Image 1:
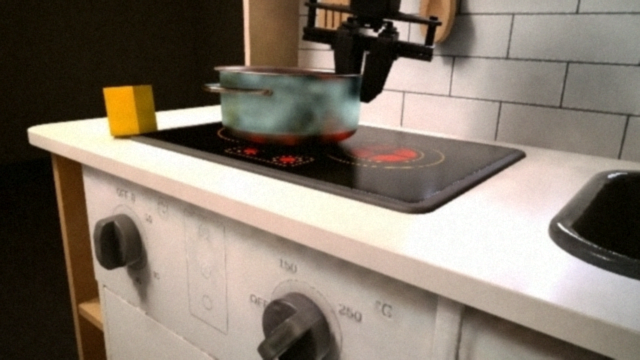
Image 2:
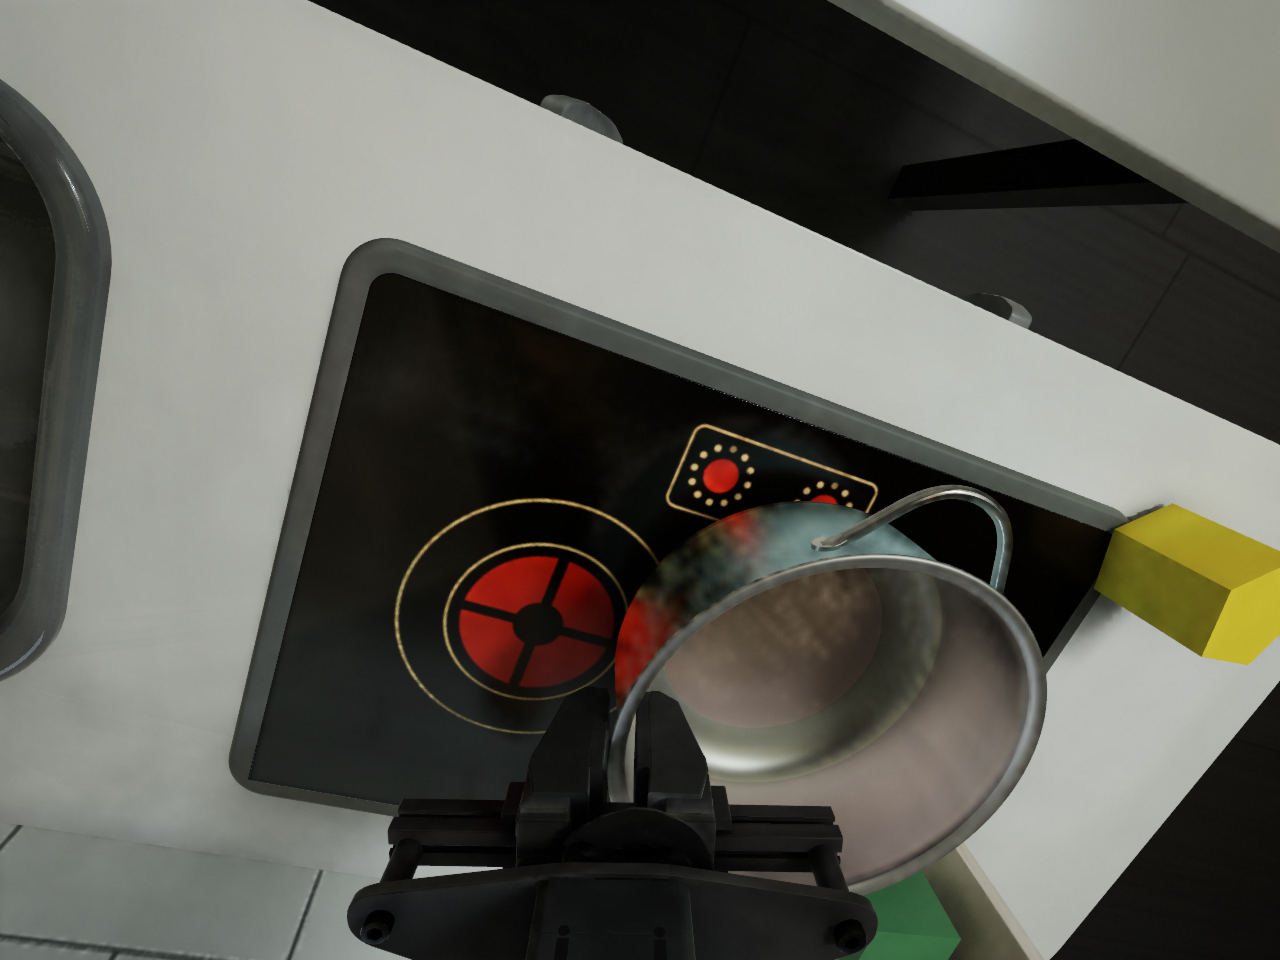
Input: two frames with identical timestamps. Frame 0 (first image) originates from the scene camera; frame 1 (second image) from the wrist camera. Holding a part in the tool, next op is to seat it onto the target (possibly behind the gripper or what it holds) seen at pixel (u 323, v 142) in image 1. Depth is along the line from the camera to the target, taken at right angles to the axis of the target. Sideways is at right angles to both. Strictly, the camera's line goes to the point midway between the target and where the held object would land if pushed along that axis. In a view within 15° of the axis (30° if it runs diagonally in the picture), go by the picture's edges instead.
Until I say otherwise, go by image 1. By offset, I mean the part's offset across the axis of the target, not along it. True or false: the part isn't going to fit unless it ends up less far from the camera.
False

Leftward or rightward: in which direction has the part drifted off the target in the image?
Leftward

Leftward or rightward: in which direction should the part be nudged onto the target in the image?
Rightward

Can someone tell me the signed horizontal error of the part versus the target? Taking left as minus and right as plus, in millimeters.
-27.2 mm
